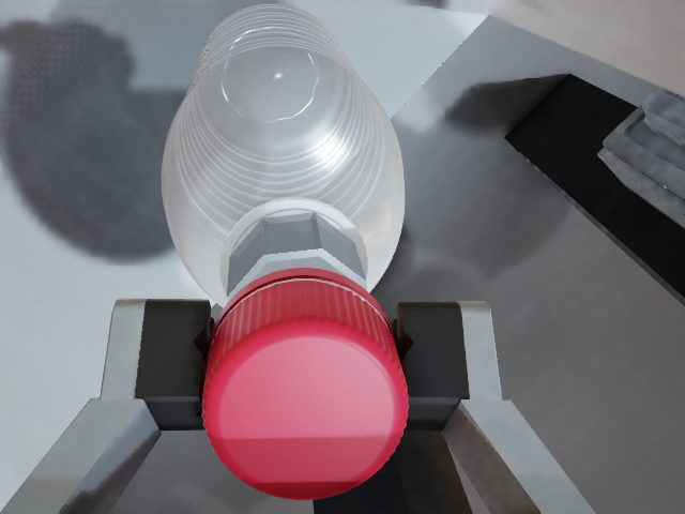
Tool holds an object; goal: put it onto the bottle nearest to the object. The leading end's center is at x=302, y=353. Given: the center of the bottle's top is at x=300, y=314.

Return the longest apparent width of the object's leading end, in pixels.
184
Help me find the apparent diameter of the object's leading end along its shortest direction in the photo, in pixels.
167
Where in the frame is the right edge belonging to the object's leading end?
x=393, y=343
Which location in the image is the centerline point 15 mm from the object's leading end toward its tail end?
x=305, y=395
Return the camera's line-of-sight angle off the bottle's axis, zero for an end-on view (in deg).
28.2
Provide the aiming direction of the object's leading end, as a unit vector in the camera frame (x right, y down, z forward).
[-0.08, -0.31, 0.95]
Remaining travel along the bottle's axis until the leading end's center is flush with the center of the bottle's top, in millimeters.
6.1 mm
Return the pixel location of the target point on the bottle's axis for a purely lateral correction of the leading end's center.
x=302, y=331
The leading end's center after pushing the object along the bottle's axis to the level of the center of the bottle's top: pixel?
x=300, y=336
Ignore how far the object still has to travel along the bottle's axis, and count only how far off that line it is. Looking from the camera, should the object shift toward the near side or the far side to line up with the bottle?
Near side
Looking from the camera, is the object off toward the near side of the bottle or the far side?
Far side
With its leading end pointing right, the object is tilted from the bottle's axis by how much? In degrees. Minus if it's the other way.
1.0
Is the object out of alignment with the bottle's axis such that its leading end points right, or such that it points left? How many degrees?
1.0 deg right
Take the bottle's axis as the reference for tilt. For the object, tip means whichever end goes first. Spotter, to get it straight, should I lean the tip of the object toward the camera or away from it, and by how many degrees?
Toward the camera, 5.8°
